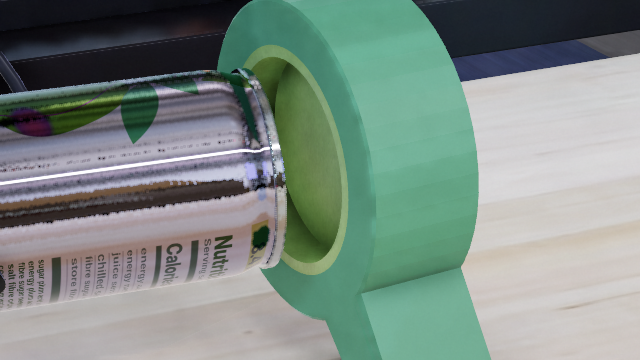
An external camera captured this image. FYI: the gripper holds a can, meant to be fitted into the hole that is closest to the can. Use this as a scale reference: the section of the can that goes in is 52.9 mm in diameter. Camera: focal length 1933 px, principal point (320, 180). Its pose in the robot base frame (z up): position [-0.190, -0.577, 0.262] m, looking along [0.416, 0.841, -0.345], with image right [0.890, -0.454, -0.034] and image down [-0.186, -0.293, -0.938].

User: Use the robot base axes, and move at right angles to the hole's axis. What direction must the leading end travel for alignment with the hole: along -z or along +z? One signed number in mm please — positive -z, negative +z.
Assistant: 0

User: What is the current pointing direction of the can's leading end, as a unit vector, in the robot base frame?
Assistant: [0.99, -0.16, 0.00]

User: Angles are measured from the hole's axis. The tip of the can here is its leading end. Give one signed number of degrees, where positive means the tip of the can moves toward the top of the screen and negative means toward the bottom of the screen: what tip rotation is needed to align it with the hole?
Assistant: 5

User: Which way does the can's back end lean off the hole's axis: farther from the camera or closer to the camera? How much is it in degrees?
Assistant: 11° farther

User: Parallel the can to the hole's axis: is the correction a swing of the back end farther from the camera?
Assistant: No
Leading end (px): (258, 167)
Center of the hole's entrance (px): (288, 160)
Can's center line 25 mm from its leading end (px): (163, 180)
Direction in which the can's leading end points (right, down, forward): [0.95, -0.13, 0.28]
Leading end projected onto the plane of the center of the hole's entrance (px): (287, 161)
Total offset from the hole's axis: 0 mm
